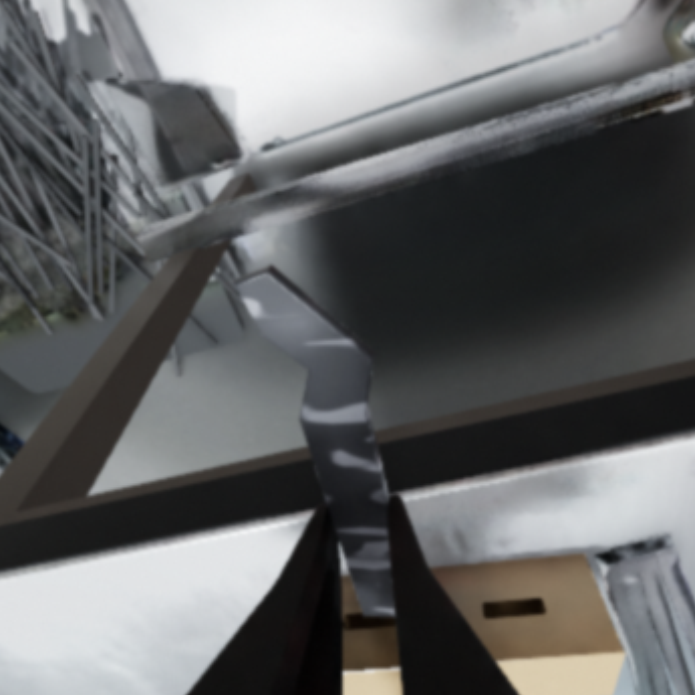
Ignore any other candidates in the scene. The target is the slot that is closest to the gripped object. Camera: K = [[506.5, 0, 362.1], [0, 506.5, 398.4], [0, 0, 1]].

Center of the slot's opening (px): (372, 619)
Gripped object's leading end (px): (389, 613)
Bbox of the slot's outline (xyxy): [343, 609, 402, 630]
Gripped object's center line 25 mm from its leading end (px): (377, 571)
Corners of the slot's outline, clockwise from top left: (343, 614), (401, 609), (402, 625), (343, 630)
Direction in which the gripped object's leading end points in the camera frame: [0.18, 0.78, 0.60]
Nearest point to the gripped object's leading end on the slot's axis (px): (371, 618)
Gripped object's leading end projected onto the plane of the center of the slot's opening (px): (389, 614)
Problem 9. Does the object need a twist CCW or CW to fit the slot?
It needs an 8° twist CCW.
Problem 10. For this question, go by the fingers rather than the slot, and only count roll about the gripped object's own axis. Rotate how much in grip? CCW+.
+9°
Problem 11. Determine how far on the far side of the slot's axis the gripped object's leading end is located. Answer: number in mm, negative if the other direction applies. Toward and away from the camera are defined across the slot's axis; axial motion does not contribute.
0.1
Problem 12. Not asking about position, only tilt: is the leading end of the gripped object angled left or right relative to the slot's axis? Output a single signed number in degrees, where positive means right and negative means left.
1
